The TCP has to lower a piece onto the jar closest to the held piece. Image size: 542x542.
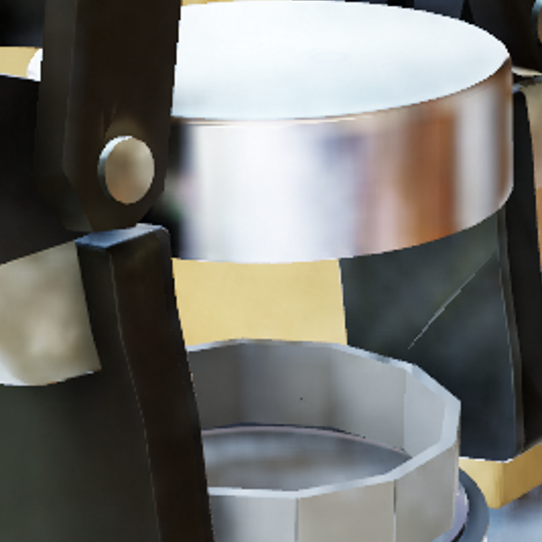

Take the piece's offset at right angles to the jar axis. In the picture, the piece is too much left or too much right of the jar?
Too much right
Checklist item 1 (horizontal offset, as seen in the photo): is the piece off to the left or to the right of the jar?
Right
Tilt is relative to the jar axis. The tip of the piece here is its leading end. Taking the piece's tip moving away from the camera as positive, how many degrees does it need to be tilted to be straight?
2°
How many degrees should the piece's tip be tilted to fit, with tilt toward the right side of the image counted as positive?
-2°
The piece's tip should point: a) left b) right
a
